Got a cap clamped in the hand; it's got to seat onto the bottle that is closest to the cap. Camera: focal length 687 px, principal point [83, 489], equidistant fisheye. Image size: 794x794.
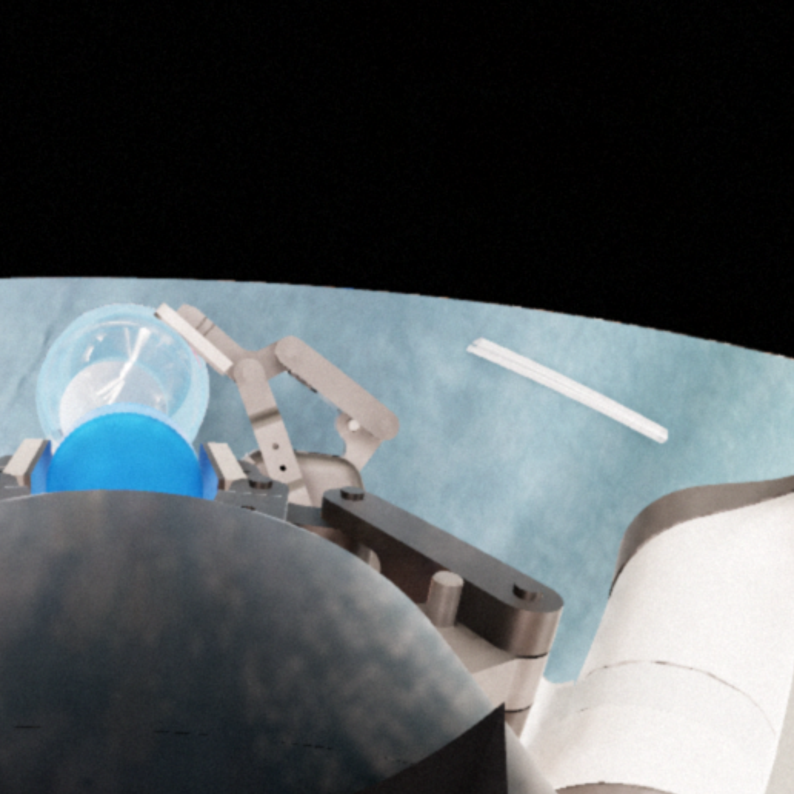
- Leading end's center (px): [125, 474]
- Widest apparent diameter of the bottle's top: 109 px
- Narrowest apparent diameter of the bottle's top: 106 px
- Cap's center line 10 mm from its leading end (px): [124, 483]
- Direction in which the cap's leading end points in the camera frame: [0.07, -0.25, 0.97]
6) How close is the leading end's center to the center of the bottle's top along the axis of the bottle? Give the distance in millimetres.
Unclear from nearly end-on: roughly 12 to 34 mm. A side view would help.
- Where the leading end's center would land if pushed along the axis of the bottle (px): [128, 456]
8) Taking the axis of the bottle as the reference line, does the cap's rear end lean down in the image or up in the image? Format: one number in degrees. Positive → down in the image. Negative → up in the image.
0
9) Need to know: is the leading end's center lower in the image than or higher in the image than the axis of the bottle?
Lower
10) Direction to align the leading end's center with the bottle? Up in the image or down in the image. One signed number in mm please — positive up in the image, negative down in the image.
12.9
